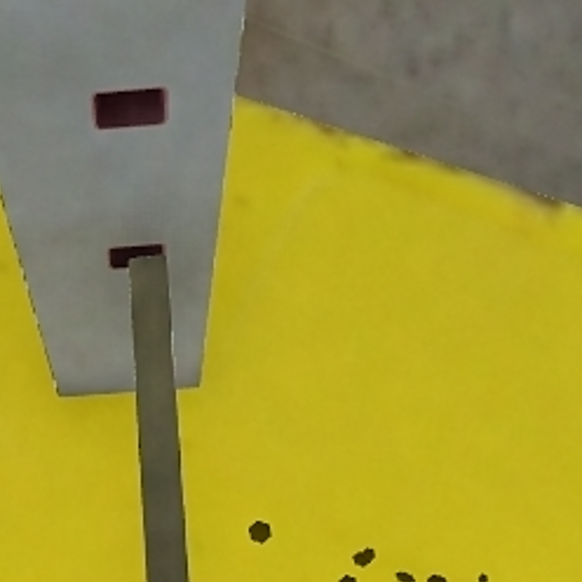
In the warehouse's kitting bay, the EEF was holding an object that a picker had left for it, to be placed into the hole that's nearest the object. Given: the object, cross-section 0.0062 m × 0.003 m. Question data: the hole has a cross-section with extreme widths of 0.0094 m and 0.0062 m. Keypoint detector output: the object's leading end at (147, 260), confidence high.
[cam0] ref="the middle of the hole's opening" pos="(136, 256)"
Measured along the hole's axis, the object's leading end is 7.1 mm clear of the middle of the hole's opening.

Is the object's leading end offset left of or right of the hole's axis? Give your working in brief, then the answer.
Leading end at (147, 260), hole at (136, 256)
Gap along the axis ≈ 7.1 mm
Pushed straight in, it lands at (145, 220)
Its miss has a component of 10.9 px right
Scale that way ≈ 5.95 px/mm
Offset = 10.9 / 5.95 = 1.8 mm
Answer: Right
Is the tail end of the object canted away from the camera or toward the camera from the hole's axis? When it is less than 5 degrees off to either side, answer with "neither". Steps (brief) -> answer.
Leading end at (147, 260)
30 mm back along its center line: (158, 436)
If it were straight, that would be at (159, 437)
The difference has a component of 1.0 px toward the camera
At about 2.39 px/mm, that's 1.0 / 2.39 = 0.4 mm
Its tail end leans asin(0.4 / 30) = 1° that way, so its leading end points away from the camera
Answer: neither
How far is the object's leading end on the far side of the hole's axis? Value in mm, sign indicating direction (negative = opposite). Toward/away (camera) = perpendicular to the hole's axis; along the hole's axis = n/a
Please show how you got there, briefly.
Leading end at (147, 260), hole at (136, 256)
Gap along the axis ≈ 7.1 mm
Pushed straight in, it lands at (145, 220)
Its miss has a component of 35.2 px toward the camera
Scale that way ≈ 3.62 px/mm
Offset = 35.2 / 3.62 = 9.7 mm
Answer: -9.7
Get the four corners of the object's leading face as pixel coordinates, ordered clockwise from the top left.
(127, 257), (166, 252), (167, 263), (129, 268)
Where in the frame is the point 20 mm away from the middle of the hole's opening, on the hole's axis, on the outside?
(143, 363)
